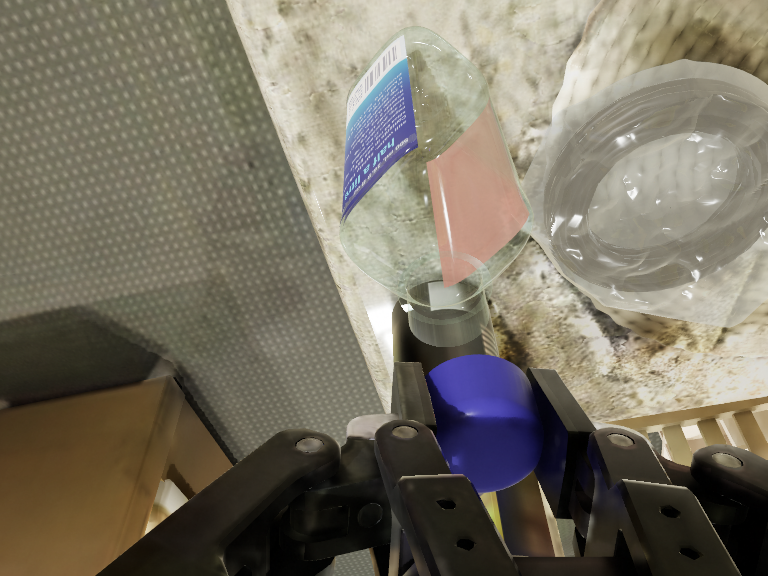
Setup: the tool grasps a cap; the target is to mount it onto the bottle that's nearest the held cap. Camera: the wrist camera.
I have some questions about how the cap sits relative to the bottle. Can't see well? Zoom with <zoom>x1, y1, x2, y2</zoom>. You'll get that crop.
<zoom>270, 200, 580, 510</zoom>
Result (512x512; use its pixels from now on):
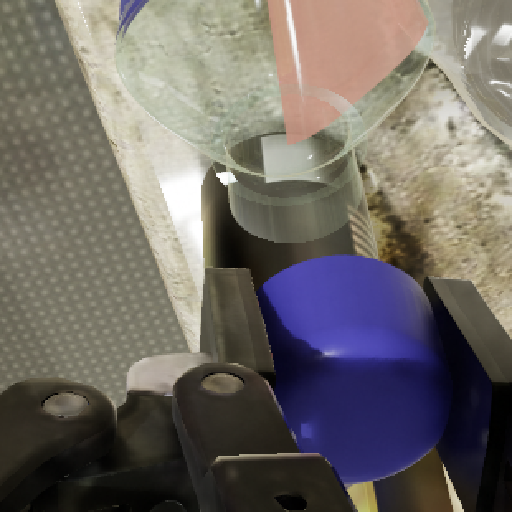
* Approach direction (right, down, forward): [-0.02, -0.66, 0.75]

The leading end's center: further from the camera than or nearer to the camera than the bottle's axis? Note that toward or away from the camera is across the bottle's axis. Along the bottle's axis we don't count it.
Nearer

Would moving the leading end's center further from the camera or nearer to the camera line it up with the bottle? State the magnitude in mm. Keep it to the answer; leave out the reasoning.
5.9 mm further
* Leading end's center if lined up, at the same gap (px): (318, 355)
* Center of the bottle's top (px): (295, 197)
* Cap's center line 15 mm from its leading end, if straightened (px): (347, 410)

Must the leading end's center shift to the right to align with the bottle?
No

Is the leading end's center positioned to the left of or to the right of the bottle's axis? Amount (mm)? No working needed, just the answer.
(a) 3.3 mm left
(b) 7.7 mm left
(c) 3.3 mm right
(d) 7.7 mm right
c
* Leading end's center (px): (335, 330)
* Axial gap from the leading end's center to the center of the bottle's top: 37.4 mm
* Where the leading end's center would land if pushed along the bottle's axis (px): (309, 172)

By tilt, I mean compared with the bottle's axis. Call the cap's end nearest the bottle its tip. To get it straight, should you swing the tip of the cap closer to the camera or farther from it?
closer
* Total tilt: 9.1°
